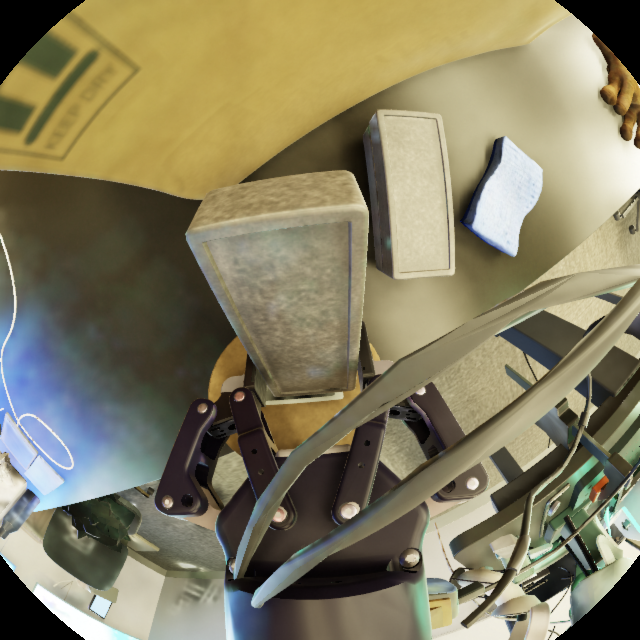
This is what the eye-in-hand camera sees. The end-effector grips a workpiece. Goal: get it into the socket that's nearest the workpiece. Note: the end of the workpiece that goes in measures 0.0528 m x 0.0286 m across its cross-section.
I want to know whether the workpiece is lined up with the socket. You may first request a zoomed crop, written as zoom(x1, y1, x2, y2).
zoom(60, 90, 430, 460)
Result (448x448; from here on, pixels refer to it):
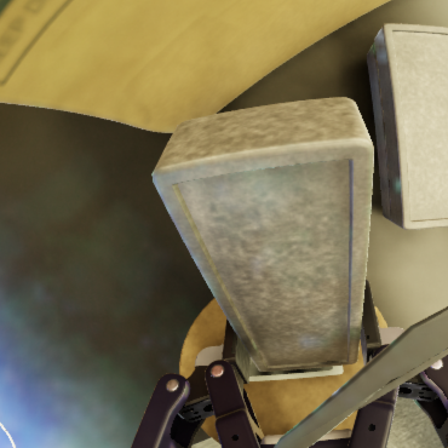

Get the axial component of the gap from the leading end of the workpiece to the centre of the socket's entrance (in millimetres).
5 mm

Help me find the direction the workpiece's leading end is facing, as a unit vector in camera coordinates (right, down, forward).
[0.08, 0.59, 0.81]

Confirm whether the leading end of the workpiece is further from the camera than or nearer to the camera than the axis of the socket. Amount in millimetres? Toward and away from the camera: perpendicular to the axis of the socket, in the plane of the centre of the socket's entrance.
Nearer, 3 mm

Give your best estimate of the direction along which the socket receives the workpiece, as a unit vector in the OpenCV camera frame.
[0.06, 0.65, 0.75]

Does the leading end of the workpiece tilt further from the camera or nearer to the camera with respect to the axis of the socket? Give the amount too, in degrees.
Further, 4°

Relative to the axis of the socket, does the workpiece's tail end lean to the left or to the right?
Left

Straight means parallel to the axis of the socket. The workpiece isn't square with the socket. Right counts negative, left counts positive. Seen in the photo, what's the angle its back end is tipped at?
2°

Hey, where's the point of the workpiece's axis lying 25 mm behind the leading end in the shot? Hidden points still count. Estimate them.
(301, 324)

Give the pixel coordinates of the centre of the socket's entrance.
(282, 350)

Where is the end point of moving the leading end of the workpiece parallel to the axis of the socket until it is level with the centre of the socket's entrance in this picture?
(307, 350)

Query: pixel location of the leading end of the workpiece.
(306, 345)

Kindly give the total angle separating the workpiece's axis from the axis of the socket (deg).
5°

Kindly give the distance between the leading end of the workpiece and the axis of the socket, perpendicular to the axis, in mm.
14 mm
